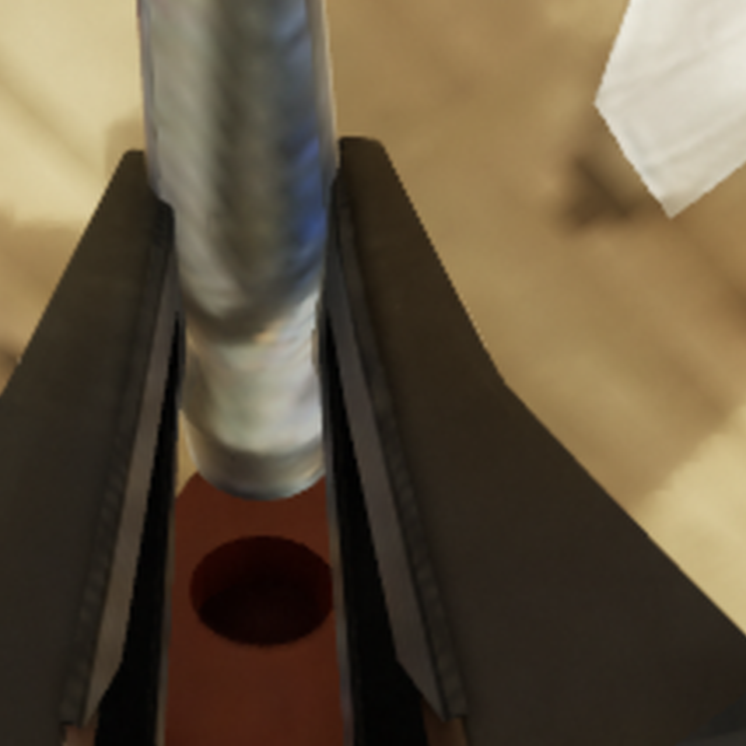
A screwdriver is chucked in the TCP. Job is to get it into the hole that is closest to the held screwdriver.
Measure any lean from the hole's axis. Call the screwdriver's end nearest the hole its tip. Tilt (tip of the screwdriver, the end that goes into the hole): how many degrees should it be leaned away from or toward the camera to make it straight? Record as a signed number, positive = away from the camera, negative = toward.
-12.0°
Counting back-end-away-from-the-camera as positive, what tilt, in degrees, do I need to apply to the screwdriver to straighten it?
12.0 degrees
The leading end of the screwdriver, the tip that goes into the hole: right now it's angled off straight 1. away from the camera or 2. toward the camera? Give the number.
1
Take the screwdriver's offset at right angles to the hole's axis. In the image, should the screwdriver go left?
No
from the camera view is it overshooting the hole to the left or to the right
to the left
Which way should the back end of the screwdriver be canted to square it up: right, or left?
It should be canted right.
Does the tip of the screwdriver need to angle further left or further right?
Further left
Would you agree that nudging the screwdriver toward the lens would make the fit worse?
Yes
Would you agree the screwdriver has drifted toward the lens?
Yes
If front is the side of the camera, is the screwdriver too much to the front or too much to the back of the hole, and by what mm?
Too much to the front, 3.4 mm.
